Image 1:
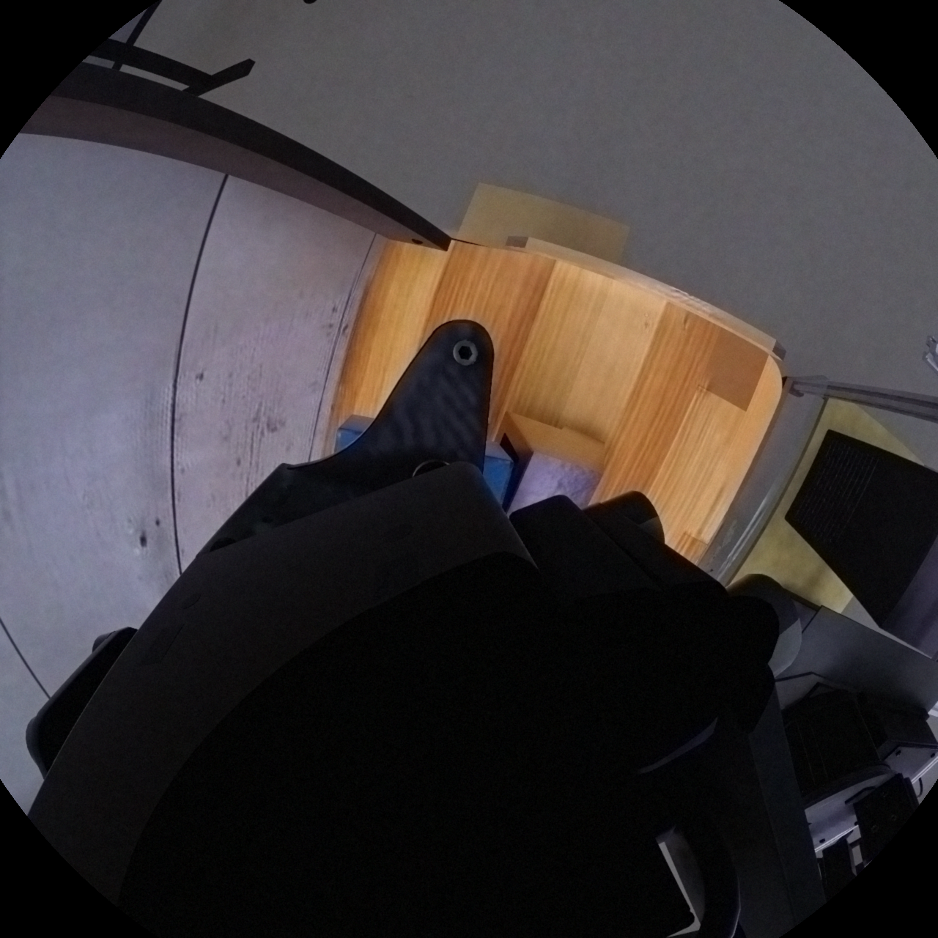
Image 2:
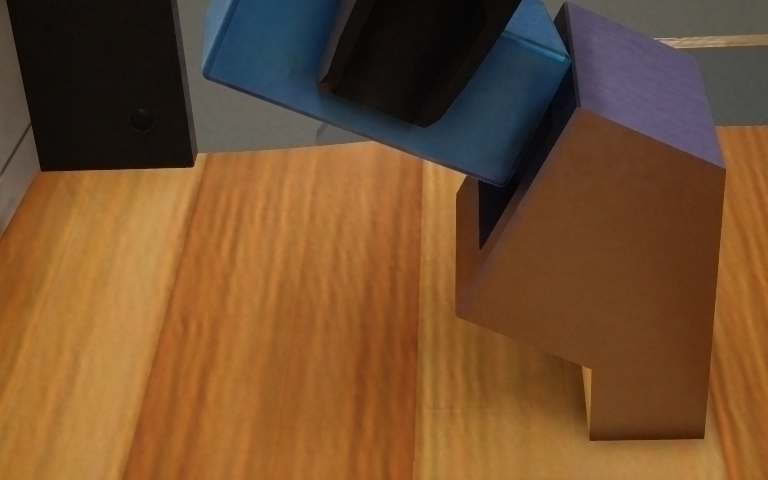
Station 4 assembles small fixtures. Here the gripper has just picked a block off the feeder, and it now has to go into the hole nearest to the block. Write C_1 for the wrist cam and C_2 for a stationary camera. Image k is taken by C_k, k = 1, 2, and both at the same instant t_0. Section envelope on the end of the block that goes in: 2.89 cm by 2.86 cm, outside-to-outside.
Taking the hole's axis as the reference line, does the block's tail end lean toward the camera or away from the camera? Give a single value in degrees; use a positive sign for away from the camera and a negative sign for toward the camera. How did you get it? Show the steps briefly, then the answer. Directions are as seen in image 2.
If it were straight, the block would be seen about 76° from end-on
It's seen about 71° from end-on
Its tail end leans 76 - 71 = 5° toward the camera, so its leading end points away from the camera
Answer: -5

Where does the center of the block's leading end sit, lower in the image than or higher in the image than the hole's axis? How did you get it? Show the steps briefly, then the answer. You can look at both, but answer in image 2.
Leading end at (527, 95), hole at (513, 149)
Gap along the axis ≈ 2.7 mm
Pushed straight in, it lands at (540, 100)
Its miss has a component of 55.7 px up in the image
Scale that way ≈ 5.2 px/mm
Offset = 55.7 / 5.2 = 10.7 mm
Answer: Higher

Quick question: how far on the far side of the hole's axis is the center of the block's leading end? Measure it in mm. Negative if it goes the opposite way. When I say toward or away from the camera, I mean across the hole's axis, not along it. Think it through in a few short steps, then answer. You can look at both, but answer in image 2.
Image 2: leading end at (527, 95), hole at (513, 149)
Image 1: leading end at (497, 486), hole at (498, 477)
Let g be the gap along the axis, d the offset away from image 2's camera, and s the offset downward in image 2
s ≈ -10.7 mm
In image 2 it looks 1.5 mm out along the axis: 0.97 g + 0.25 d = 1.5
In image 1 it looks 3.4 mm across the axis (down is positive): -1.0 d + 0.07 s = 3.4
Solving: g = 2.6 mm, d = -4.1 mm
Answer: -4.1

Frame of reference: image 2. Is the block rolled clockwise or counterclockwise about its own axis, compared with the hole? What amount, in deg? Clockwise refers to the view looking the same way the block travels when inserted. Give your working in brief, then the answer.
Across its leading end, its midline runs from (495, 158) to (562, 29)
Matched to the hole, that would run from (493, 153) to (563, 33)
So it's rolled about 7° counterclockwise
Answer: 7° counterclockwise
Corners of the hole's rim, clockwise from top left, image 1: (504, 431), (519, 459), (490, 527), (480, 491)
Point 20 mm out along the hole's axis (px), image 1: (452, 464)
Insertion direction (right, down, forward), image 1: [0.94, 0.27, 0.22]
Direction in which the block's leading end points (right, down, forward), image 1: [0.96, 0.19, 0.20]
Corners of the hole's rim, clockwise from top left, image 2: (546, 49), (553, 125), (479, 252), (478, 170)
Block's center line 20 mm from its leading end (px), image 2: (433, 58)
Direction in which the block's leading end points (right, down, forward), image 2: [0.91, 0.32, 0.27]
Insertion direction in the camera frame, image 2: [0.91, 0.36, 0.19]
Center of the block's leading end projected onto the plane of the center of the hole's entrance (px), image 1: (503, 487)
